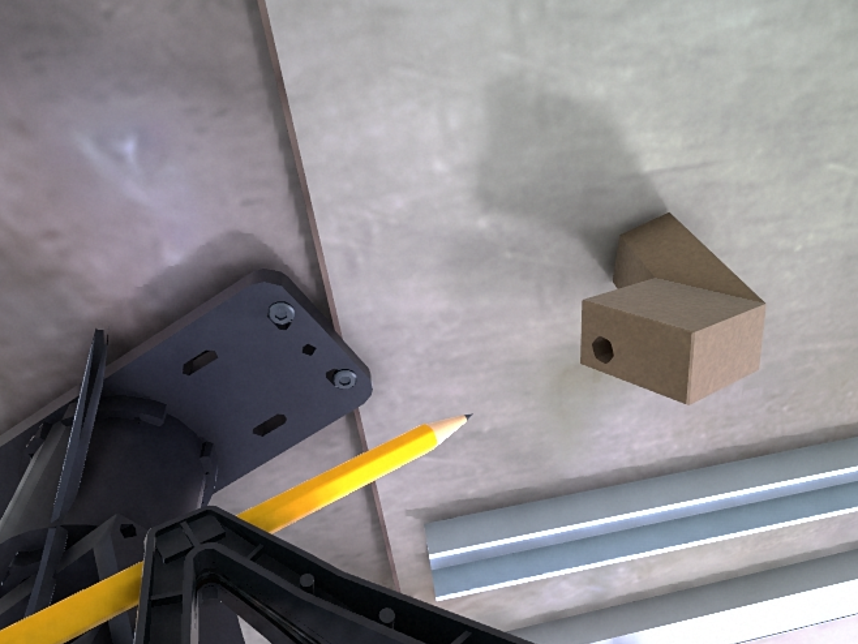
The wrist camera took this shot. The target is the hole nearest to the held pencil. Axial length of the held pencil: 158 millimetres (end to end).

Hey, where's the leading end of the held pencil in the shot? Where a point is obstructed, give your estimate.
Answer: (473, 413)
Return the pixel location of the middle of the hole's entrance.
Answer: (602, 349)
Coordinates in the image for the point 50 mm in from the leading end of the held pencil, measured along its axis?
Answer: (313, 494)
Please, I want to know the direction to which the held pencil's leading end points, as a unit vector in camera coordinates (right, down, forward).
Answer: [0.73, -0.26, 0.63]
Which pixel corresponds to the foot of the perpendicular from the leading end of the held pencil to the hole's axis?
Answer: (476, 397)
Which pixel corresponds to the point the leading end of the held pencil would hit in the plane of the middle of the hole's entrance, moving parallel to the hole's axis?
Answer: (598, 364)
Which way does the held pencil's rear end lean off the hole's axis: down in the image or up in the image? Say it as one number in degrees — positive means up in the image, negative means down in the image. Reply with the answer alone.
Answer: -4.4
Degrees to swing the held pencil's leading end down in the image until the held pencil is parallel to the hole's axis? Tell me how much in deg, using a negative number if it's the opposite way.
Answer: +4.4
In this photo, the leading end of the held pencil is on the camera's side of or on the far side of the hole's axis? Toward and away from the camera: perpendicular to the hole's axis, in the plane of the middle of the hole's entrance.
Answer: Far side
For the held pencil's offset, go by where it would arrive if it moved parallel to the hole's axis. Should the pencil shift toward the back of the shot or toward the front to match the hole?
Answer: Toward the front
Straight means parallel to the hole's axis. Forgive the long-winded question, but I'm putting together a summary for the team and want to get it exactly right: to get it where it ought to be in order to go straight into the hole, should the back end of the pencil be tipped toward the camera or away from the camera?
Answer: Away
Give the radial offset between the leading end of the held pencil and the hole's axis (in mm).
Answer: 5.8 mm
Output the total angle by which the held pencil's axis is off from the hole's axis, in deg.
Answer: 4.7°
